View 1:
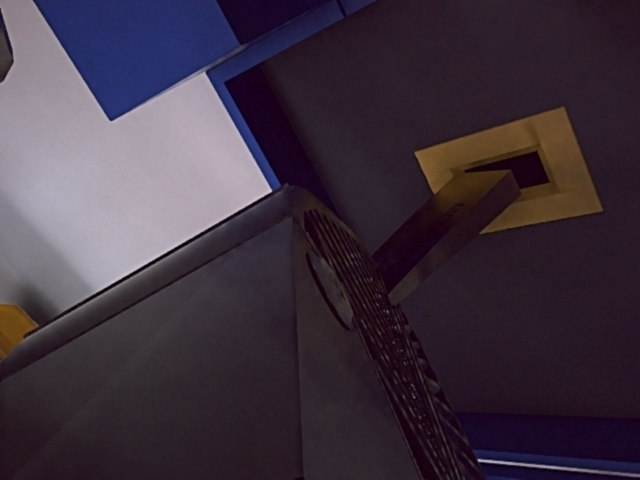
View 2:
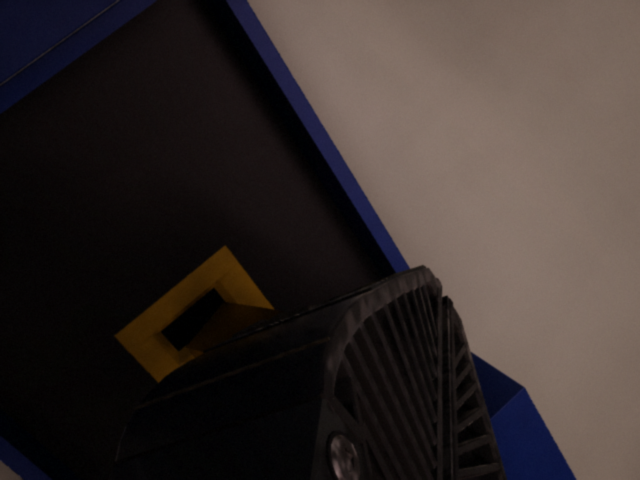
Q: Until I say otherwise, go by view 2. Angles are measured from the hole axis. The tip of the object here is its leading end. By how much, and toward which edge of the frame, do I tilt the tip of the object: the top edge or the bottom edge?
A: 13° toward the top edge
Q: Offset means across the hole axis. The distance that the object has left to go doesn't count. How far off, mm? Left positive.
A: -1.5 mm
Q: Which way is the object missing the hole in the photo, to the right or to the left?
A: It's missing it to the right.
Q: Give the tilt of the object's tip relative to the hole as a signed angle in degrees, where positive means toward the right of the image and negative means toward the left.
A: -16°
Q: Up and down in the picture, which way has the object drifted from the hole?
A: Down
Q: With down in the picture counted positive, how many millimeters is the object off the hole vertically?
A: 0.8 mm
